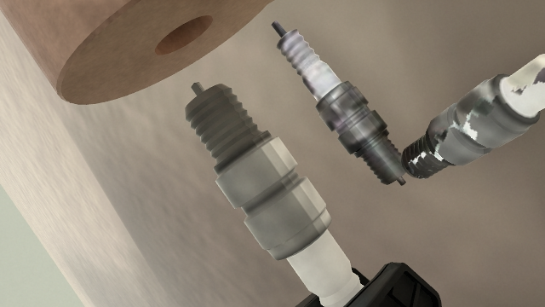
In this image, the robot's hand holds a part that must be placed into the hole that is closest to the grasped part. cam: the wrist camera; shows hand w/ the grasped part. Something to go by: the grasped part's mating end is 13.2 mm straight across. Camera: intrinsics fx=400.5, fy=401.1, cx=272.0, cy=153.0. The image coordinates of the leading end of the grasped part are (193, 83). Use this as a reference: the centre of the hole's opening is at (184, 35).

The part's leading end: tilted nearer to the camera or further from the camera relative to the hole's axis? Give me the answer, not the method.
further

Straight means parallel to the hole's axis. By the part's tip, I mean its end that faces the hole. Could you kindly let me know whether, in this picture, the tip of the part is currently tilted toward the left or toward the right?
The tip is tilted toward the left.

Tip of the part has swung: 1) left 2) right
1

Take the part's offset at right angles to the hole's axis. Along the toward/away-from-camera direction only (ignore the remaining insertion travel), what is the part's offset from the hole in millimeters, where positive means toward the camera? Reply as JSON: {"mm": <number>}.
{"mm": -4}

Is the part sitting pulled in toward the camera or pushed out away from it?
Pushed out away from the camera, 4 mm.
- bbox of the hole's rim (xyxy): [154, 15, 213, 55]
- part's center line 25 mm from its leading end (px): (254, 168)
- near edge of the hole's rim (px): (179, 26)
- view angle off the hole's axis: 74 degrees
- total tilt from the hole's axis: 5 degrees
